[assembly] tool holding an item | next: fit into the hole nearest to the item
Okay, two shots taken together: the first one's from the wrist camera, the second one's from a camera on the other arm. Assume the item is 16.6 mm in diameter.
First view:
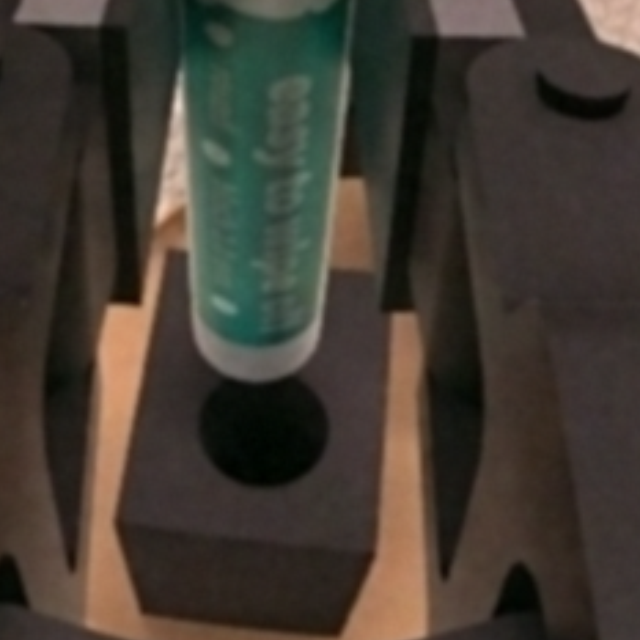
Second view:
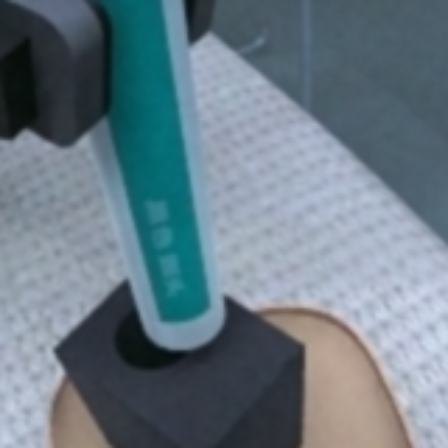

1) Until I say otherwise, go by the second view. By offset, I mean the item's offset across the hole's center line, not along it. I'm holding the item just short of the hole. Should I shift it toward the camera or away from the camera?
I should shift it away from the camera.
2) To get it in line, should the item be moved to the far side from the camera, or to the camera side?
To the far side from the camera, 6.3 mm.
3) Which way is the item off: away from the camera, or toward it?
toward
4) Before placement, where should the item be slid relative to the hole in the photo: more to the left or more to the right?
It should be slid more to the left.
